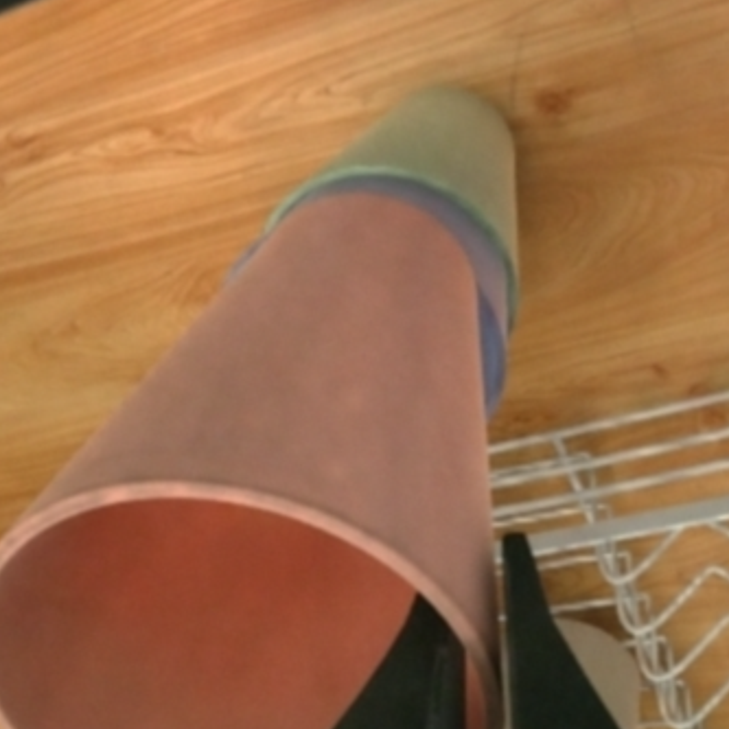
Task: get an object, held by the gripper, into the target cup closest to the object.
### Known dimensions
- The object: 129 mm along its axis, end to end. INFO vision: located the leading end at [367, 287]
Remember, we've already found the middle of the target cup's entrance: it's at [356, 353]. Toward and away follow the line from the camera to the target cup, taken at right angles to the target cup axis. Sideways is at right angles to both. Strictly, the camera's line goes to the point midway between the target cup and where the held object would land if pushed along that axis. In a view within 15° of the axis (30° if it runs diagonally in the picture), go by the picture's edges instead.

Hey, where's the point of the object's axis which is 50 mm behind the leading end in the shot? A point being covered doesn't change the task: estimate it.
[331, 397]
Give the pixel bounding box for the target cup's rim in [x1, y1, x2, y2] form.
[223, 227, 495, 466]
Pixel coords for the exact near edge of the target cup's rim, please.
[409, 241]
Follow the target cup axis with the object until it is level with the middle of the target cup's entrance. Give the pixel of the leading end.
[370, 282]
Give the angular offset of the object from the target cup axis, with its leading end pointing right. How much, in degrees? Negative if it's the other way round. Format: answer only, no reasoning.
-4
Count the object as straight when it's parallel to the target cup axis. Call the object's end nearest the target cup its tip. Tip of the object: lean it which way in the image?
Right
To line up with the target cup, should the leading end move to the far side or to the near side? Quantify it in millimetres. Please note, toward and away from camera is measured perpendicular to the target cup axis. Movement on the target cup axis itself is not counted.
far side, 24 mm
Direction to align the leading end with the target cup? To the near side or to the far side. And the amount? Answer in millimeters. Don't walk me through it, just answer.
far side, 24 mm
